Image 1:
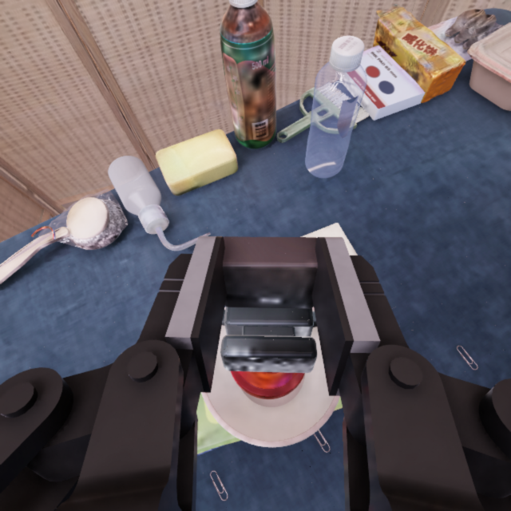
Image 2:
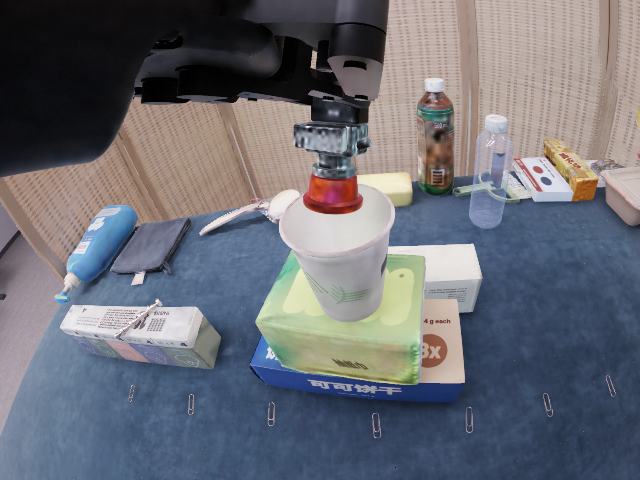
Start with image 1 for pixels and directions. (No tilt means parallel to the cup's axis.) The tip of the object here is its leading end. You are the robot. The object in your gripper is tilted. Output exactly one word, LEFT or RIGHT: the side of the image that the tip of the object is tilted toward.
LEFT
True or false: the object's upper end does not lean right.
false
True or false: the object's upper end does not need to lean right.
true
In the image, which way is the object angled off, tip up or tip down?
Tip down
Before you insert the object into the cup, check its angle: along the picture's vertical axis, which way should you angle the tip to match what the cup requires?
Up
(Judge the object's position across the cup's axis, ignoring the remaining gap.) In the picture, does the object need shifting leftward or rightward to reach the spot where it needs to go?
It needs shifting rightward.
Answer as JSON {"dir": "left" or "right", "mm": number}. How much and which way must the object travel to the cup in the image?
{"dir": "right", "mm": 1}
